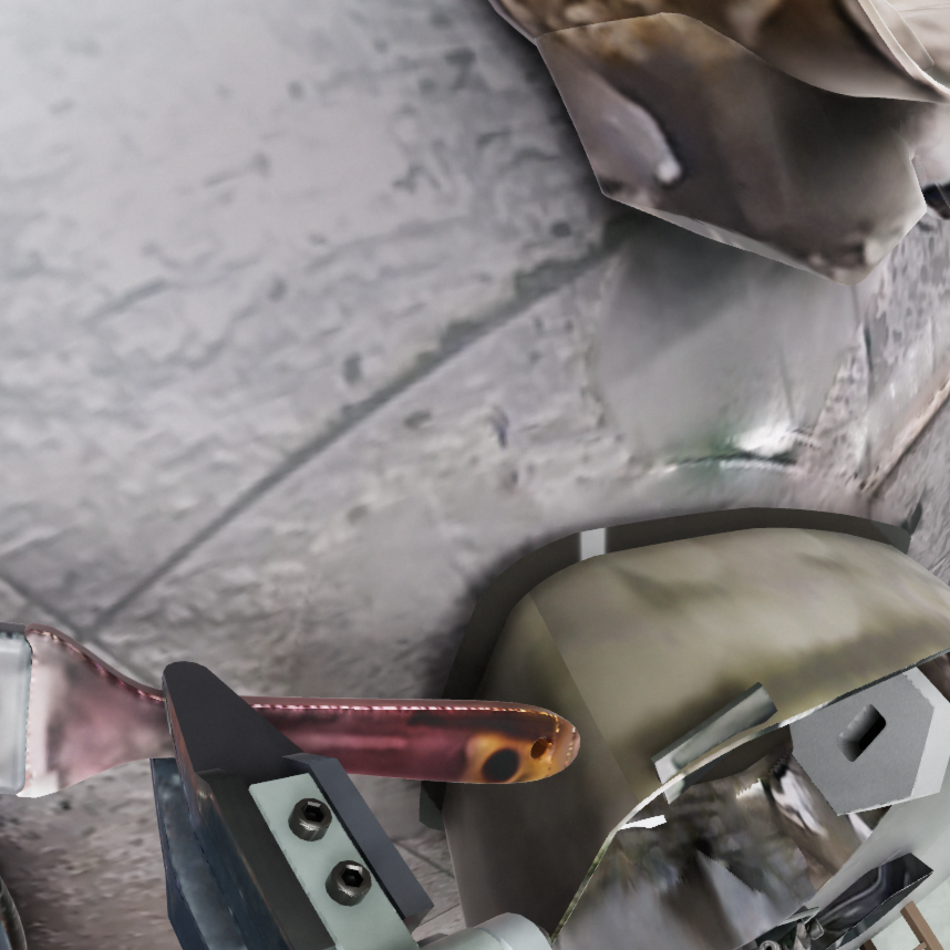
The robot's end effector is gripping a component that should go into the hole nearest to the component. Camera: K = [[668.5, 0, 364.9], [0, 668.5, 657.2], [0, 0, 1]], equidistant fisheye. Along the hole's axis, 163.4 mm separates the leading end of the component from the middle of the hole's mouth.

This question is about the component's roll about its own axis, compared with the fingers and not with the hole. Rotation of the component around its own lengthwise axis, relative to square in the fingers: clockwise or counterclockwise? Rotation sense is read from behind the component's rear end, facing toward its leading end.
Counterclockwise
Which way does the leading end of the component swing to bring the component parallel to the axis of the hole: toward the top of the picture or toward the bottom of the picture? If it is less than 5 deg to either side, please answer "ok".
ok
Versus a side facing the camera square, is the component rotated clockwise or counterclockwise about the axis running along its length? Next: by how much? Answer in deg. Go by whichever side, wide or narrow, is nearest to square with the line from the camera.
Clockwise, 23 deg
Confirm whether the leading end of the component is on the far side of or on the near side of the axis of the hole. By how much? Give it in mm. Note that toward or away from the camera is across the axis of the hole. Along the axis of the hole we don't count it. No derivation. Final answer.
Far side, 12.3 mm
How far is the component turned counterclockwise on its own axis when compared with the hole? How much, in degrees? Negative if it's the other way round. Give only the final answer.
+23
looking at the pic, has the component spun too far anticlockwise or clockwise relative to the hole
anticlockwise
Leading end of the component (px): [571, 745]
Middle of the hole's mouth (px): [860, 732]
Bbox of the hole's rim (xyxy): [833, 700, 888, 764]
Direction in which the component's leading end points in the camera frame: [0.89, 0.10, 0.45]
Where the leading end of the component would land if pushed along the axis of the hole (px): [833, 756]
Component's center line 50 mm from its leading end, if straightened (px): [394, 733]
